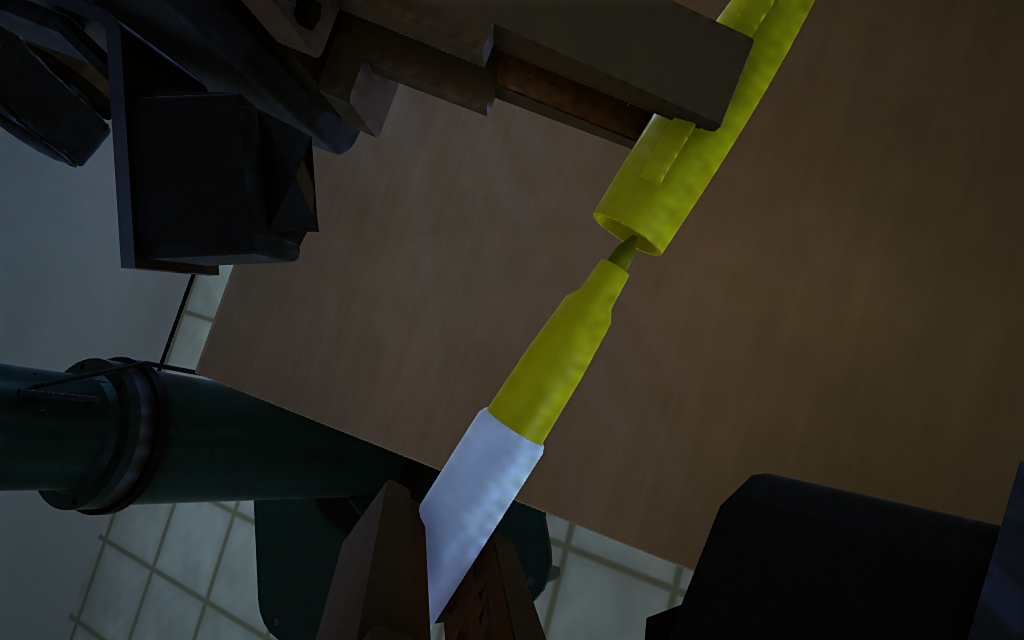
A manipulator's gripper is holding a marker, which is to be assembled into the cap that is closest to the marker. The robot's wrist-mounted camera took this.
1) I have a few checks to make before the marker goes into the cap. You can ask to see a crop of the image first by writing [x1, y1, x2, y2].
[550, 180, 750, 380]
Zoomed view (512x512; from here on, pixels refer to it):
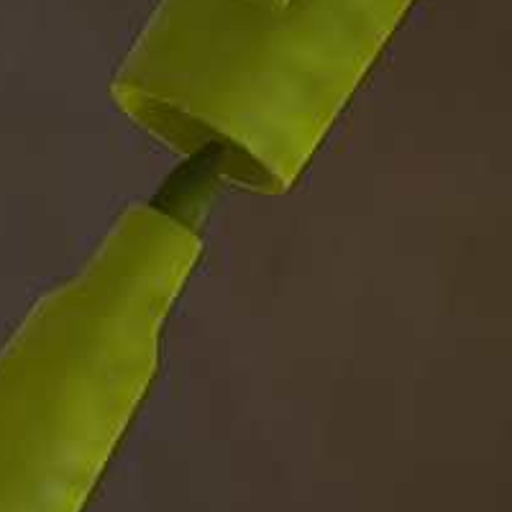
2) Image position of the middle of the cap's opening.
x=196, y=140
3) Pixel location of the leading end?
x=218, y=143
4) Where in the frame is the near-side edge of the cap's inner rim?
x=206, y=124
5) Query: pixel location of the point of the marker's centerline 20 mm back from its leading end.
x=47, y=413
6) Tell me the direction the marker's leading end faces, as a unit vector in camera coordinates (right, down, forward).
[0.54, -0.84, 0.02]
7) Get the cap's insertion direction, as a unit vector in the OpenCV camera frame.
[0.53, -0.85, -0.01]
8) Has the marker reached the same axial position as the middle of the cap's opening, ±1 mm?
Yes
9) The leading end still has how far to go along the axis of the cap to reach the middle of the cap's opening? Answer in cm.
0.0 cm
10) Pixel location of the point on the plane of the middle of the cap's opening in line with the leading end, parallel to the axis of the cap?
x=219, y=141
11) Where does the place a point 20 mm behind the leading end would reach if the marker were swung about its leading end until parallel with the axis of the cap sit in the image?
x=47, y=414
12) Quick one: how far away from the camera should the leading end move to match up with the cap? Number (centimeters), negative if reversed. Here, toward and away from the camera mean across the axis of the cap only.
0.3
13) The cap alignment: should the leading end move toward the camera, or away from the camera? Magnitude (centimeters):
Away, 0.3 cm
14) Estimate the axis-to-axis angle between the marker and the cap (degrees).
2°
